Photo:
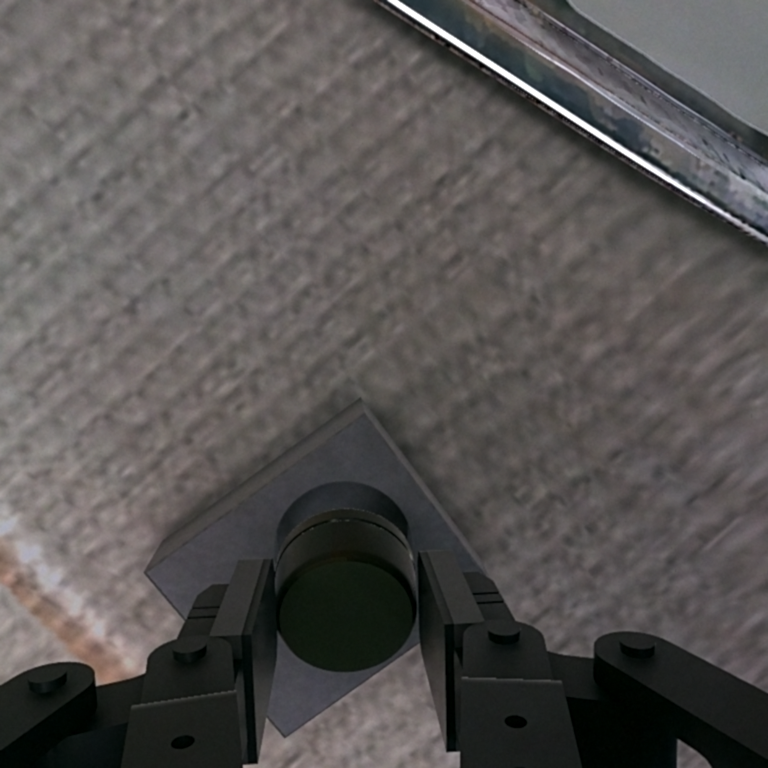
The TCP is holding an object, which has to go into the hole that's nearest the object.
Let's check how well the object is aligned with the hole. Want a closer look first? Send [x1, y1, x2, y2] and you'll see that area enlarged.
[200, 300, 510, 610]
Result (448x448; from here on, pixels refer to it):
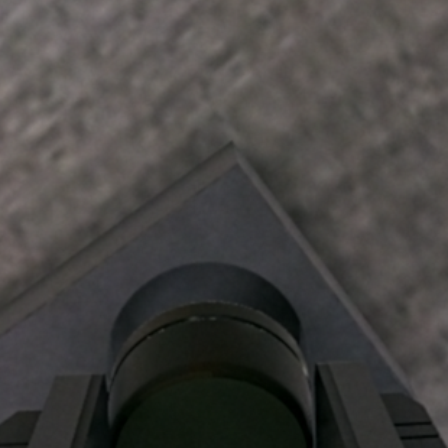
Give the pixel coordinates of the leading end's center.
(210, 386)
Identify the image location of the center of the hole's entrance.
(207, 358)
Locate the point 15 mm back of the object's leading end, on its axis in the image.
(211, 445)
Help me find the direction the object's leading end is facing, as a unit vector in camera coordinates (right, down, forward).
[-0.06, -0.34, 0.94]
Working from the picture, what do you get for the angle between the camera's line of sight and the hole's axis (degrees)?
22 degrees
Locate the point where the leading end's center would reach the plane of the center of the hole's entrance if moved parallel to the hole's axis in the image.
(207, 341)
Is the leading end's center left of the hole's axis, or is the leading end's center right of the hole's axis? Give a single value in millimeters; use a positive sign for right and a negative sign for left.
0.2
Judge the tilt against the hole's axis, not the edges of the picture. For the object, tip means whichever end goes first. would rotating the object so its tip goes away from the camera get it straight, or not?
yes
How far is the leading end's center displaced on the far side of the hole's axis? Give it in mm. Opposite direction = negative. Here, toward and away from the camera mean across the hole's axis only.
-3.2
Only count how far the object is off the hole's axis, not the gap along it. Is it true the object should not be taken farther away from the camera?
No
